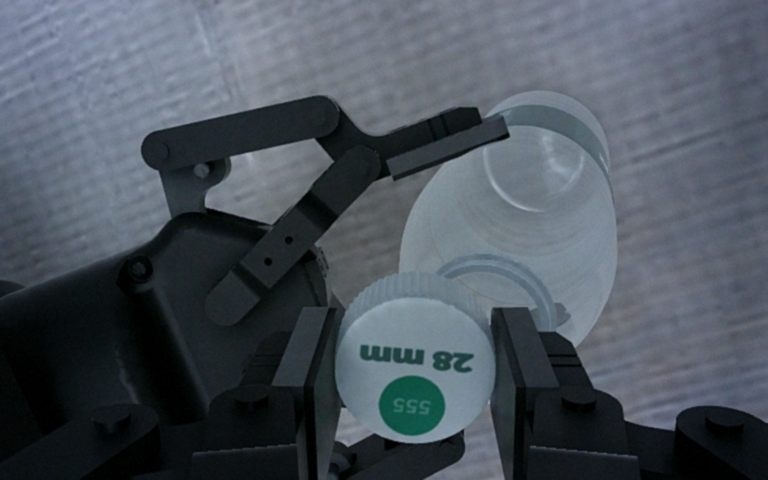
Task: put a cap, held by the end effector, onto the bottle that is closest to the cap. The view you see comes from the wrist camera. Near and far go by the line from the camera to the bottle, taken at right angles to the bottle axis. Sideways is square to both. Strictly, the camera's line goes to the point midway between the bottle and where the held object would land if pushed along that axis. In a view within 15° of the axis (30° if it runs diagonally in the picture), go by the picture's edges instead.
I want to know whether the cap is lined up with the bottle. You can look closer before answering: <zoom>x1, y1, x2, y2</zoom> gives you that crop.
<zoom>180, 60, 600, 480</zoom>
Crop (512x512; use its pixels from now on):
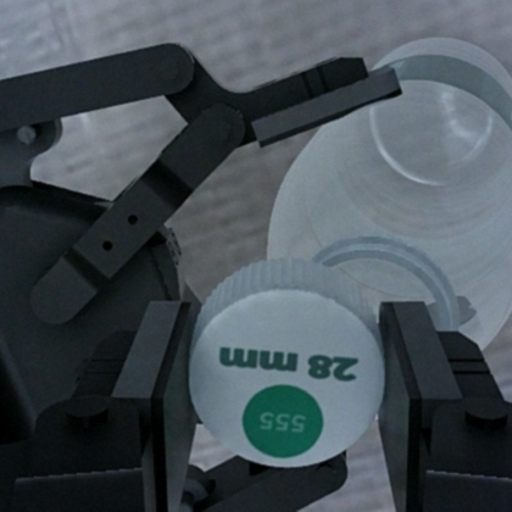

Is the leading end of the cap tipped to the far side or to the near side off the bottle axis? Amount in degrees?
4.9° to the far side

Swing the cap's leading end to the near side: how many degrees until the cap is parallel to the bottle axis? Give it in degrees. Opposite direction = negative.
4.9

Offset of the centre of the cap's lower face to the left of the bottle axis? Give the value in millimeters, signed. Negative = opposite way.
11.9

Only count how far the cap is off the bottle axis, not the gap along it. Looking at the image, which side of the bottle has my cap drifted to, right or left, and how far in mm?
Left, 11.9 mm

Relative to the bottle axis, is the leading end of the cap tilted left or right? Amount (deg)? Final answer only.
11.0° left

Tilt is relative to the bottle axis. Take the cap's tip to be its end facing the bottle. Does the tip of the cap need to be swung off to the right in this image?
Yes.

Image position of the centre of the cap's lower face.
[286, 346]

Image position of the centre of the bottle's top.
[361, 351]

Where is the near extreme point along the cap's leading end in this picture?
[320, 261]

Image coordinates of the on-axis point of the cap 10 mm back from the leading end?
[286, 371]

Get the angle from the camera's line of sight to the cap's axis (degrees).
22.5

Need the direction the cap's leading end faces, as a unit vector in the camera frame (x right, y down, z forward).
[0.03, -0.26, 0.96]

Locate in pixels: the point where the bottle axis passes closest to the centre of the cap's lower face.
[352, 378]

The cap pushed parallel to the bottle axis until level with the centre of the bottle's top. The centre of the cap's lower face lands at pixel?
[299, 321]
